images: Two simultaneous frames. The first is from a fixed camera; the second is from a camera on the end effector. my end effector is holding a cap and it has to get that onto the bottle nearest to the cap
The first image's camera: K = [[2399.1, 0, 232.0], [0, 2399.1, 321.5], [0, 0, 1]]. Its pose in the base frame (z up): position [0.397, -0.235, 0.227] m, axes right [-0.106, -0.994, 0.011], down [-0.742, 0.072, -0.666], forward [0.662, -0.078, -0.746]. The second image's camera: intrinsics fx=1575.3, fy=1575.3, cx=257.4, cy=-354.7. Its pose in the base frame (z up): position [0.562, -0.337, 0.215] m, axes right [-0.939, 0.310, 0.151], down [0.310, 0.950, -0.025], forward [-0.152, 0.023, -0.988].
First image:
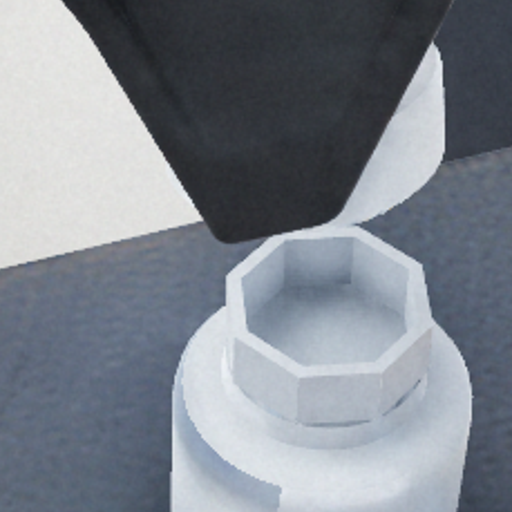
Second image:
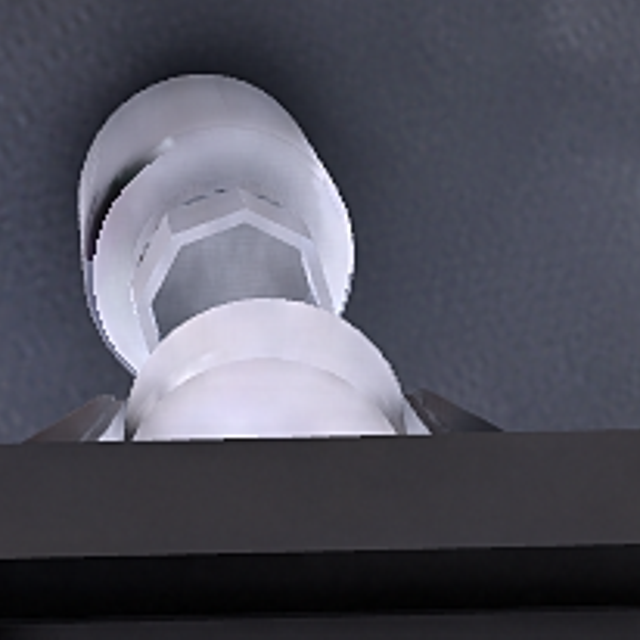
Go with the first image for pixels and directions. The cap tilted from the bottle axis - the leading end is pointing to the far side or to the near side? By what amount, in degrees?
Near side, 10 degrees

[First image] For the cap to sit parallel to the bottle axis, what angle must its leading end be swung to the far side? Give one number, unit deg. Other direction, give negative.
10

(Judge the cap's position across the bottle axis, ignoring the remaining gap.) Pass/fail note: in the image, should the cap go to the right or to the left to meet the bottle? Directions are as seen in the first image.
To the right

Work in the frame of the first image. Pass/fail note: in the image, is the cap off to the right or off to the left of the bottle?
Off to the left

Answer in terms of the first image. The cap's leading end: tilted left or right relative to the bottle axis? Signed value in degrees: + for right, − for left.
7

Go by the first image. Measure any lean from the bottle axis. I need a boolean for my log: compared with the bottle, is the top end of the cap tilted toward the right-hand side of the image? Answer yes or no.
no
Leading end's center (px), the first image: (305, 160)
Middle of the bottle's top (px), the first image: (328, 299)
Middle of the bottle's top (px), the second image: (237, 311)
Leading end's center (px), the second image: (266, 423)
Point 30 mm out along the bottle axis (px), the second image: (283, 443)
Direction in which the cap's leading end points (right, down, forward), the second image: [0.00, -0.12, 0.99]
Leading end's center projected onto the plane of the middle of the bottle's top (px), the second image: (237, 340)
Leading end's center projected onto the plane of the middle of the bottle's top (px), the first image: (299, 295)
